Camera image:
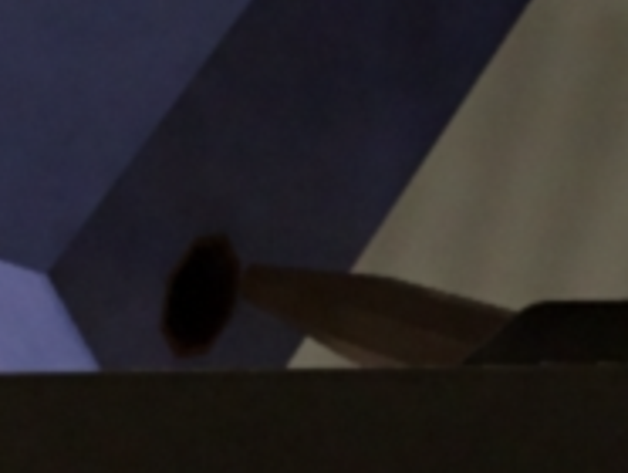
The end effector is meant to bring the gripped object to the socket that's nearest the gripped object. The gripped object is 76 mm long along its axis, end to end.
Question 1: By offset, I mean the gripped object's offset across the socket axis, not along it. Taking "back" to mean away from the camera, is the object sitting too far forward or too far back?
too far back
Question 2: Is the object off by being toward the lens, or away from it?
Away from the lens, 2.1 mm.
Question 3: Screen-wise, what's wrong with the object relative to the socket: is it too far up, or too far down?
It's too far up on the screen.
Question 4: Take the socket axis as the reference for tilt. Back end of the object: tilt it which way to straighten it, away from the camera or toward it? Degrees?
Away from the camera, 6°
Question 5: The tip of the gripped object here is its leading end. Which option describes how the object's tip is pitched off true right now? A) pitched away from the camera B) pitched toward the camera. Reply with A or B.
A
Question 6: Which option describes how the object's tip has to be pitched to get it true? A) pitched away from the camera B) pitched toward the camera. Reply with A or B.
B
